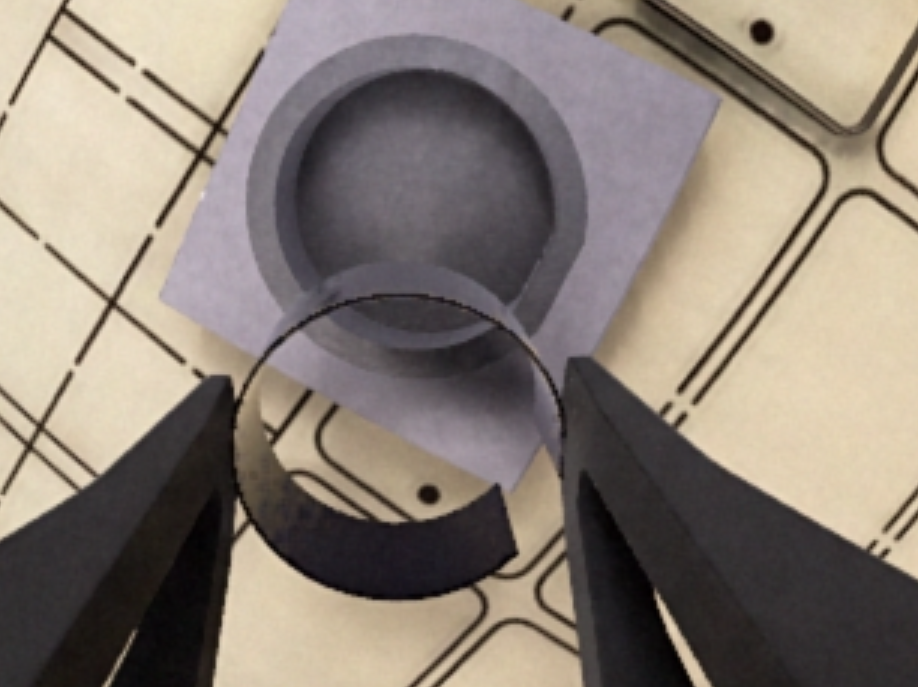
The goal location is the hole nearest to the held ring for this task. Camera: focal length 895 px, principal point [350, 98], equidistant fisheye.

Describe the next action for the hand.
Tilt the held ring's rear end 13° to the left, pivoting on its leading end. Shift the held ring 1.0 mm to the left and 27.6 mm toward the top of the picture. Then guide it straight in.
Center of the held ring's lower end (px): [397, 400]
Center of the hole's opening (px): [410, 210]
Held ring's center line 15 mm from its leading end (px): [398, 435]
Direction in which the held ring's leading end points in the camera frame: [0.05, 0.01, 1.00]
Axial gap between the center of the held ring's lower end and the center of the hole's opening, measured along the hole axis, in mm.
Hard to tell when looking along the axis: roughly 5 to 21 mm. A look from the side would settle it.
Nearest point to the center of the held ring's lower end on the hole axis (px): [392, 221]
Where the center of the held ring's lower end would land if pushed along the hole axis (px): [414, 374]
